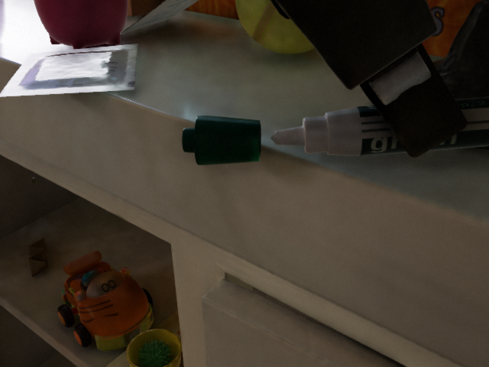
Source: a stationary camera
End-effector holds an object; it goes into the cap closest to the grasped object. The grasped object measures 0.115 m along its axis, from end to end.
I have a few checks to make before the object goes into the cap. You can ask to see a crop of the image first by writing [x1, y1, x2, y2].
[250, 50, 390, 190]
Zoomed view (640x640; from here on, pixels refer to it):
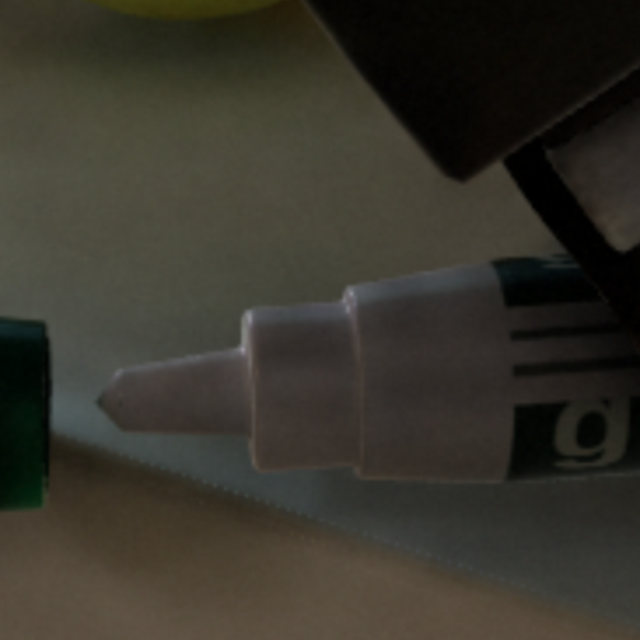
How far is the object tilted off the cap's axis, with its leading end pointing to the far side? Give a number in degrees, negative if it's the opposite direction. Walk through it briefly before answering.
If it were straight, the object would be seen about 88° from end-on
It's seen about 90° from end-on
Its rear end leans 90 - 88 = 2° to the far side, so its leading end points to the near side
So: -2
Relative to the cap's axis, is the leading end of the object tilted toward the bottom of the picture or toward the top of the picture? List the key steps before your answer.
Leading end at (95, 403)
30 mm back along its center line: (479, 373)
If it were straight, that would be at (481, 408)
The difference has a component of 34.5 px toward the top of the picture
At about 12.84 px/mm, that's 34.5 / 12.84 = 2.7 mm
Its rear end leans asin(2.7 / 30) = 5° that way, so its leading end points toward the bottom of the picture
So: down
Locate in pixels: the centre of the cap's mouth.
(46, 415)
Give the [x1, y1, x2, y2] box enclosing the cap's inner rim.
[42, 333, 50, 496]
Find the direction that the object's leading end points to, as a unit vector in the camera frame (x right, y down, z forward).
[-1.00, 0.07, 0.05]
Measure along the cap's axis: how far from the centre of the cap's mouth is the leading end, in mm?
3.9 mm
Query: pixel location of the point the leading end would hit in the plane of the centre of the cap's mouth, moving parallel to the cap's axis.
(45, 402)
